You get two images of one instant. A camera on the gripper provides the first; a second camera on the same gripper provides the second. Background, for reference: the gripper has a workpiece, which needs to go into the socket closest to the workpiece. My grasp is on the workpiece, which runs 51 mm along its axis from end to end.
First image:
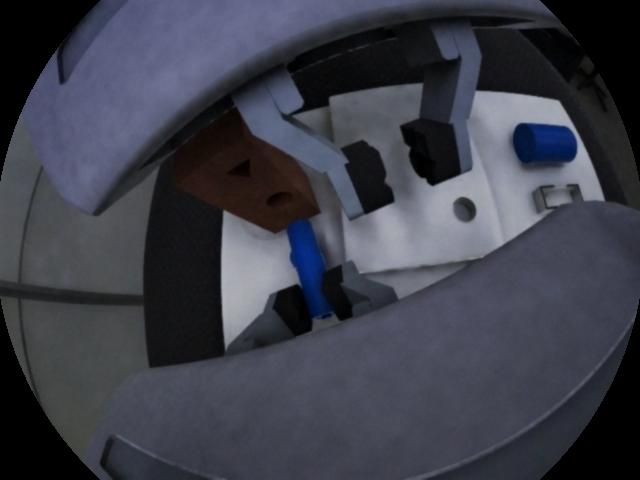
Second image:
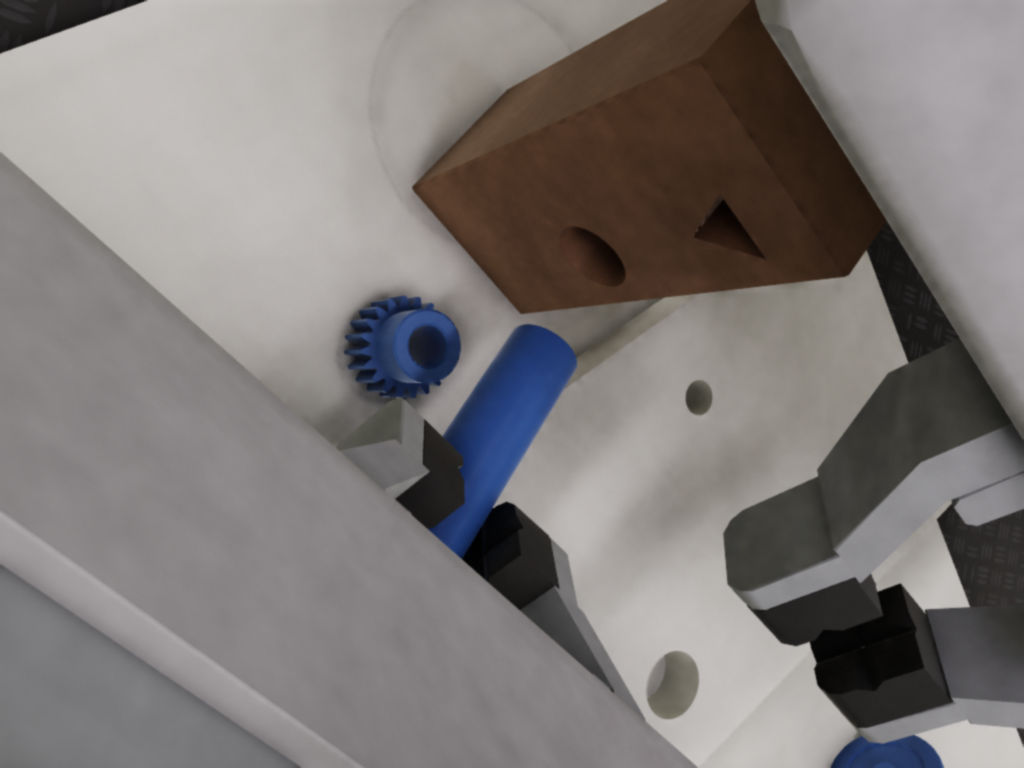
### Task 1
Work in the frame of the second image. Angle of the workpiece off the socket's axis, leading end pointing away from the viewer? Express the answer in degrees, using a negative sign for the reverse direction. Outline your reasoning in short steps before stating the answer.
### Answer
If it were straight, the workpiece would be seen about 67° from end-on
It's seen about 58° from end-on
Its rear end leans 67 - 58 = 9° toward the viewer, so its leading end points away from the viewer
So: 9
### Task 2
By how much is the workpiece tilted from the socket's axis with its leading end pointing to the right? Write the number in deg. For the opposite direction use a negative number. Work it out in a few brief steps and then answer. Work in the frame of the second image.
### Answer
Leading end at (545, 348)
20 mm back along its center line: (495, 426)
If it were straight, that would be at (482, 424)
The difference has a component of 11.4 px to the right
At about 5.4 px/mm, that's 11.4 / 5.4 = 2.1 mm
Its rear end leans asin(2.1 / 20) = 6° that way, so its leading end points to the left
So: -6
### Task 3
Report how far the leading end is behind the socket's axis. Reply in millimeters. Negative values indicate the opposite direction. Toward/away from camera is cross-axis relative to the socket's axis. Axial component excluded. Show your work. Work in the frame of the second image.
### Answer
The second image: leading end at (545, 348), socket at (591, 257)
The first image: leading end at (298, 226), socket at (279, 199)
Let g be the gap along the axis, d the offset away from the second image's camera, and s the offset to the right in the second image
s ≈ 4.5 mm
In the second image it looks 19.0 mm out along the axis: 0.88 g + 0.48 d - 0.01 s = 19.0
In the first image it looks 5.7 mm across the axis (right is positive): 0.66 d + 0.75 s = 5.7
Solving: g = 19.7 mm, d = 3.5 mm
So: 3.5
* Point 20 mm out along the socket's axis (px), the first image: (289, 230)
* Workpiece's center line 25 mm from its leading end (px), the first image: (311, 267)
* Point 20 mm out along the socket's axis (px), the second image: (531, 328)
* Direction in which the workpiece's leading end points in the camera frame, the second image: [0.47, -0.74, 0.48]
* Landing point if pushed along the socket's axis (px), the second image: (603, 278)
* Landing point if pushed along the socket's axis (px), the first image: (289, 196)
